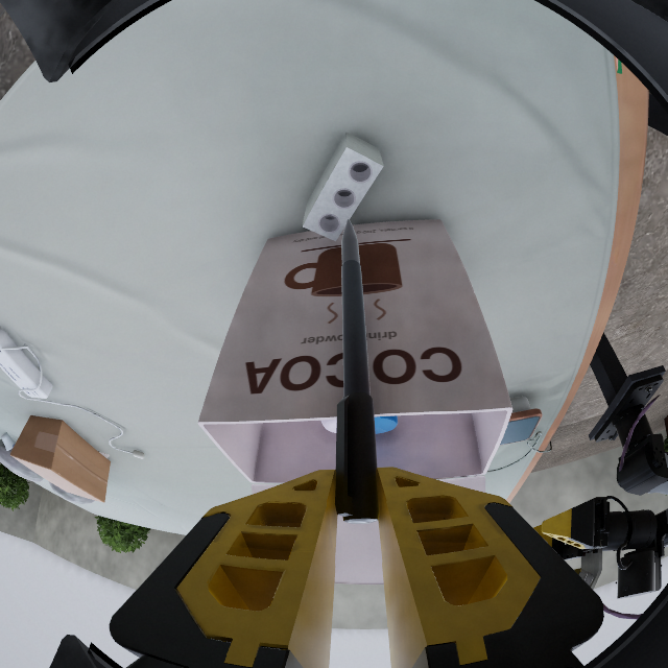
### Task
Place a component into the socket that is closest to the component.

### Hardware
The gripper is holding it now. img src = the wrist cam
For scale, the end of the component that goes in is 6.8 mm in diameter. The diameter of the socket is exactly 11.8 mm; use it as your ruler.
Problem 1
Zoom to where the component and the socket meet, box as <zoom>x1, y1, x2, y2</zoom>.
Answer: <zoom>290, 150, 400, 260</zoom>
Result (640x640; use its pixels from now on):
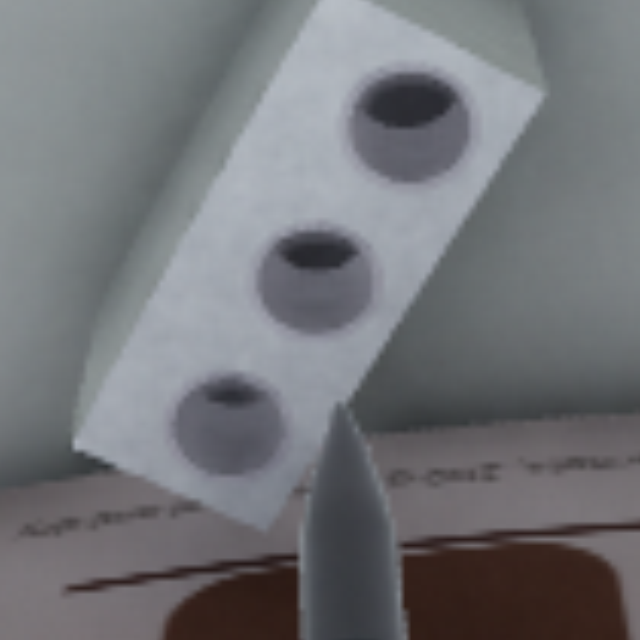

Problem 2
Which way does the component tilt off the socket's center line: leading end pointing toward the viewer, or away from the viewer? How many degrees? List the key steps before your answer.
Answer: If it were straight, the component would be seen about 28° from end-on
It's seen about 31° from end-on
Its back end leans 31 - 28 = 3° away from the viewer, so its leading end points toward the viewer
Final answer: 3 degrees toward

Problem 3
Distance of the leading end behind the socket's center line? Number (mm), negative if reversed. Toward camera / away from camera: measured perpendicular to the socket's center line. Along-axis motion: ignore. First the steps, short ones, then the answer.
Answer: Leading end at (340, 403), socket at (315, 282)
Gap along the axis ≈ 21.7 mm
Pushed straight in, it lands at (340, 307)
Its miss has a component of 24.4 px away from the viewer
Scale that way ≈ 8.73 px/mm
Offset = 24.4 / 8.73 = 2.8 mm
Final answer: 2.8

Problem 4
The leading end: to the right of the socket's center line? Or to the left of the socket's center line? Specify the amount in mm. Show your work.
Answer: Leading end at (340, 403), socket at (315, 282)
Gap along the axis ≈ 21.7 mm
Pushed straight in, it lands at (340, 307)
Its miss has a component of 24.9 px to the right
Scale that way ≈ 9.84 px/mm
Offset = 24.9 / 9.84 = 2.5 mm
Final answer: 2.5 mm right

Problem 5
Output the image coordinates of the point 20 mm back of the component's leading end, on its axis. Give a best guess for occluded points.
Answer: (346, 523)

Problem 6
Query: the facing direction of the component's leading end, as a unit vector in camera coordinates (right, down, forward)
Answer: [0.01, -0.77, 0.64]

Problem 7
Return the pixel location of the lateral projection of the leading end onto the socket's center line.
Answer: (313, 376)

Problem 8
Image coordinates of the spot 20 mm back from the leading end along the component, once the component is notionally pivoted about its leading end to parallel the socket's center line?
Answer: (340, 511)
